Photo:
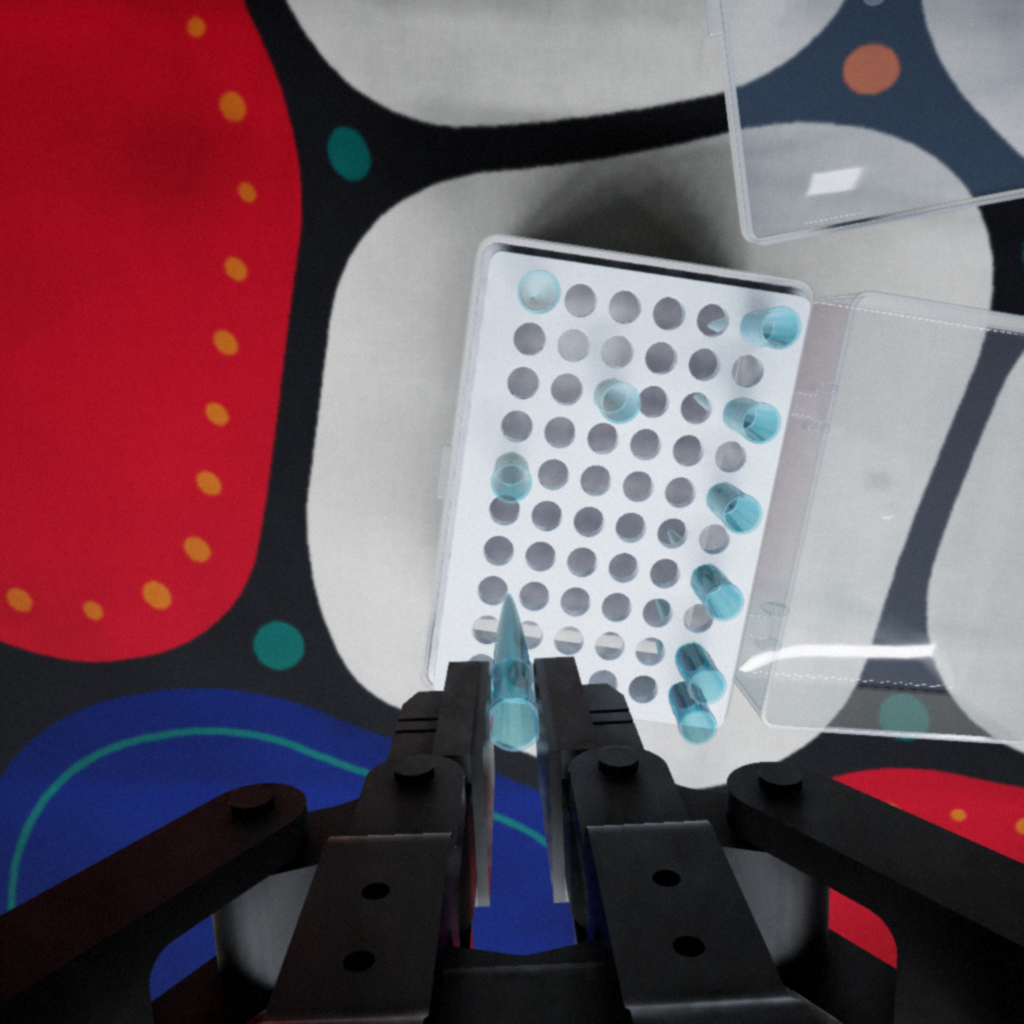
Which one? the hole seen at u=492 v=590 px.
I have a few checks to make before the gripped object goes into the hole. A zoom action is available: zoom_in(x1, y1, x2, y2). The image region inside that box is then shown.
zoom_in(450, 520, 580, 650)
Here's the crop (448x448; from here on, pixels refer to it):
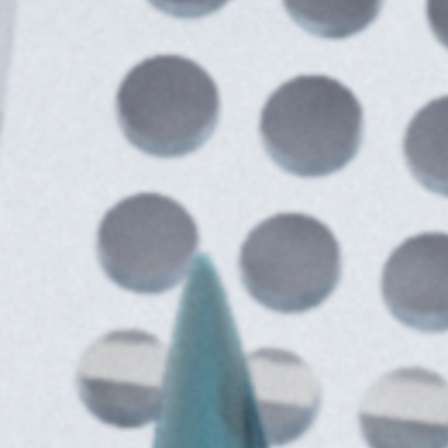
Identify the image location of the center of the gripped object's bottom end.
(201, 262)
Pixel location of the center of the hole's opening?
(147, 243)
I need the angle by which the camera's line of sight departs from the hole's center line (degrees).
18 deg
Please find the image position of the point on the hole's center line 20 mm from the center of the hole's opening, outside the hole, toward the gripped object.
(145, 334)
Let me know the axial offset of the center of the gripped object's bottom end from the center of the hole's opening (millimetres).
16.7 mm
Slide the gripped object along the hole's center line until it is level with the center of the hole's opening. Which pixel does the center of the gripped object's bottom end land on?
(200, 191)
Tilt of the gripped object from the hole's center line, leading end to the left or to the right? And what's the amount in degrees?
0 deg
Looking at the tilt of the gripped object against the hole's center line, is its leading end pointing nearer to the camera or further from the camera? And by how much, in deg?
further, 2 deg
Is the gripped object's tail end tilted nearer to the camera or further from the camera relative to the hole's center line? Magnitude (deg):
nearer, 2 deg
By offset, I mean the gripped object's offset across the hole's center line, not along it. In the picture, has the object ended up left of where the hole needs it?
No
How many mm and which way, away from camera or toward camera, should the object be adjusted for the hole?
4.0 mm away from the camera.
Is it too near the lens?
Yes
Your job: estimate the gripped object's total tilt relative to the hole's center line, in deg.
2 deg
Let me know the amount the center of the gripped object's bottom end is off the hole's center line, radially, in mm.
5.5 mm
